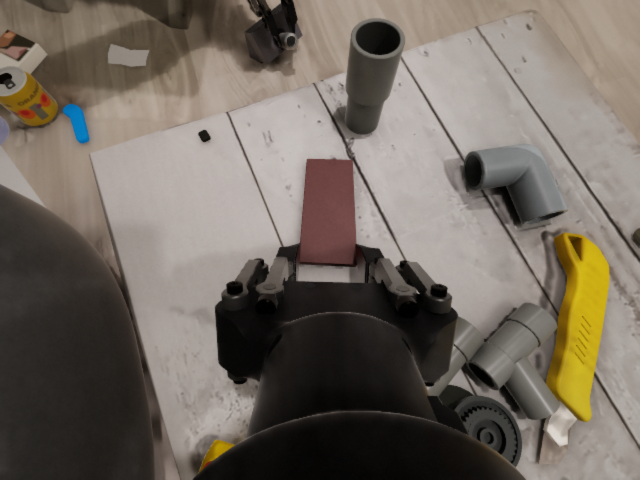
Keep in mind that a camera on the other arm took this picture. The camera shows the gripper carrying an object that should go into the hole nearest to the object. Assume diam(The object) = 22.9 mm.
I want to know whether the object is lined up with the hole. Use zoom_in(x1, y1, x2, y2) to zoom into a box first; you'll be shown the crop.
zoom_in(240, 0, 340, 100)
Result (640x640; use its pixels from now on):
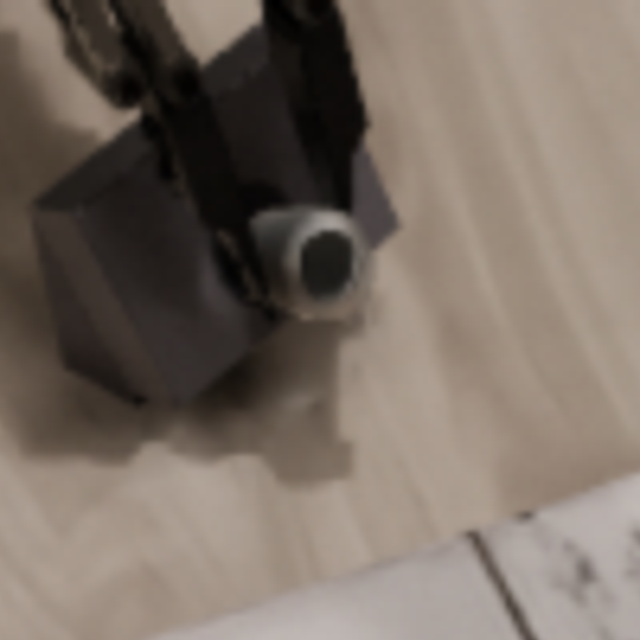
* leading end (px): [277, 256]
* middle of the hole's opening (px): [258, 244]
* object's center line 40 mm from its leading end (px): [328, 266]
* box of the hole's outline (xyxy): [216, 190, 299, 298]
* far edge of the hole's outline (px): [299, 253]
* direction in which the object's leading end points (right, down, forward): [-0.39, -0.52, 0.76]

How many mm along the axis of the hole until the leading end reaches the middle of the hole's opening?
Unclear from this far: roughly 0 to 43 mm. A closer look would settle it.
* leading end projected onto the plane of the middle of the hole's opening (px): [250, 251]
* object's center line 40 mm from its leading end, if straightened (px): [353, 272]

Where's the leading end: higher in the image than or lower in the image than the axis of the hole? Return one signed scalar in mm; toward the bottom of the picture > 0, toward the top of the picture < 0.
+1.8

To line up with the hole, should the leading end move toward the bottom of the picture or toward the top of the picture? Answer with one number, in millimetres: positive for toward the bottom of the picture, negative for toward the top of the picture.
-1.8

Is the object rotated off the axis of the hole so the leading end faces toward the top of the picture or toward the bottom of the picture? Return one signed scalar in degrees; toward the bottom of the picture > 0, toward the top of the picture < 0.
0

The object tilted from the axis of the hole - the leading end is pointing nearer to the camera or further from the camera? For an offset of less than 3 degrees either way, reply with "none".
further

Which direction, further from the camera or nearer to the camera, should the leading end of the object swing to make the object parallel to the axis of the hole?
nearer

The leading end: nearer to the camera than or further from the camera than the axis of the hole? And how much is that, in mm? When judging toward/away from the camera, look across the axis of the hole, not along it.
nearer, 2.2 mm

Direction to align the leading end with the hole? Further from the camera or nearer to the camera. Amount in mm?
further, 2.2 mm
